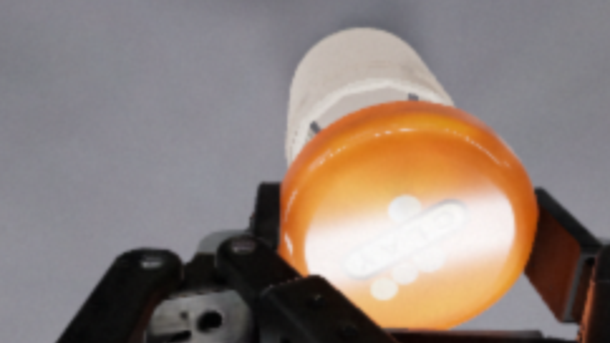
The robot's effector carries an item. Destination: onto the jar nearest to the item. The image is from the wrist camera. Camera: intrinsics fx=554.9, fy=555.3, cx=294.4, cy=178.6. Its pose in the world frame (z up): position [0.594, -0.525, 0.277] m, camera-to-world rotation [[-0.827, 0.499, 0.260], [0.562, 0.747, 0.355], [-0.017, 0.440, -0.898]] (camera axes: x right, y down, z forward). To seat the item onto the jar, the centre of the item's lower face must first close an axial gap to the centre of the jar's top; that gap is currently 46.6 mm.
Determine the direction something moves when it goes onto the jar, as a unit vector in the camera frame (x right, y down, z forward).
[0.02, -0.44, 0.90]
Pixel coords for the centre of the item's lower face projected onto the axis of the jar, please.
(397,231)
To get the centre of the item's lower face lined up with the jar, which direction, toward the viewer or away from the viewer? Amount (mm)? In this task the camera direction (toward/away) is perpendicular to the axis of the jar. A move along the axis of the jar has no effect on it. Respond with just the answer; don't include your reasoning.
away, 4.8 mm
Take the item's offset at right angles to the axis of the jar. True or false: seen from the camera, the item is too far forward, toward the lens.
True
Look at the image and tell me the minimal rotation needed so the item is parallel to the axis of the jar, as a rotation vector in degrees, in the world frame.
[1, 0, 0]
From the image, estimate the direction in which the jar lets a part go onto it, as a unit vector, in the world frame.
[0.00, 0.00, -1.00]
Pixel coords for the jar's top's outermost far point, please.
(399,236)
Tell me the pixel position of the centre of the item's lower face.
(398,216)
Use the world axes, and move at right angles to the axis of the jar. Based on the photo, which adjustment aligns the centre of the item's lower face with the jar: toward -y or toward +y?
+y
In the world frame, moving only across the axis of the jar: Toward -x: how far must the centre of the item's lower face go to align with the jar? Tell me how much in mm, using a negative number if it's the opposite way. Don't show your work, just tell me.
-2.9
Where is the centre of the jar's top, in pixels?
(378,165)
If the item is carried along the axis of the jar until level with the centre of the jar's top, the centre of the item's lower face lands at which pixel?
(379,153)
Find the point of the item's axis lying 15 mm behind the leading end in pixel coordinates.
(407,244)
